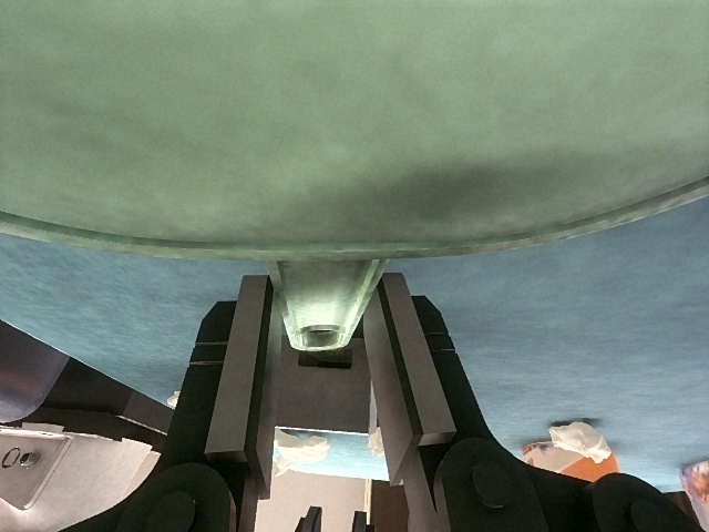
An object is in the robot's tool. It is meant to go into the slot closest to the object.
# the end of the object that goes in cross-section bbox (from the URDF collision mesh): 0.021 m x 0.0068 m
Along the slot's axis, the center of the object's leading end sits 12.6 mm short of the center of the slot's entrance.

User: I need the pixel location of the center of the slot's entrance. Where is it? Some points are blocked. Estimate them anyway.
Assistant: [325, 357]

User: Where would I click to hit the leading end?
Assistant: [319, 342]

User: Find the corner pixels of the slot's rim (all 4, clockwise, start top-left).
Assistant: [300, 346], [352, 348], [351, 369], [297, 366]

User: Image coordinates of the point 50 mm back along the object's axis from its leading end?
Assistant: [323, 297]

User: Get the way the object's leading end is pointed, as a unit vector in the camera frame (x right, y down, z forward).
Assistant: [-0.12, 0.43, 0.90]

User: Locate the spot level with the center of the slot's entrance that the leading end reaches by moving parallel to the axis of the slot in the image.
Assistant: [325, 348]

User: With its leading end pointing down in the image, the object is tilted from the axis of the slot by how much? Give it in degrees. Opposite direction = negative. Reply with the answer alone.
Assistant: 1

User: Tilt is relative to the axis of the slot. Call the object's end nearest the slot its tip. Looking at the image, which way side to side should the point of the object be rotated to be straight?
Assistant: Right

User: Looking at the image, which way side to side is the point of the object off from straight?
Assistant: Left

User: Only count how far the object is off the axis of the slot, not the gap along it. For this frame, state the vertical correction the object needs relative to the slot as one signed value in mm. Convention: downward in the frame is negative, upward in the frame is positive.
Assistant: -3.5 mm

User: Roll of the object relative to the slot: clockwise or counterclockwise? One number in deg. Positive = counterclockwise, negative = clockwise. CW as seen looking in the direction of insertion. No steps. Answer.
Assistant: 8

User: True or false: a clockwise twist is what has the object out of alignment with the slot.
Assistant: False
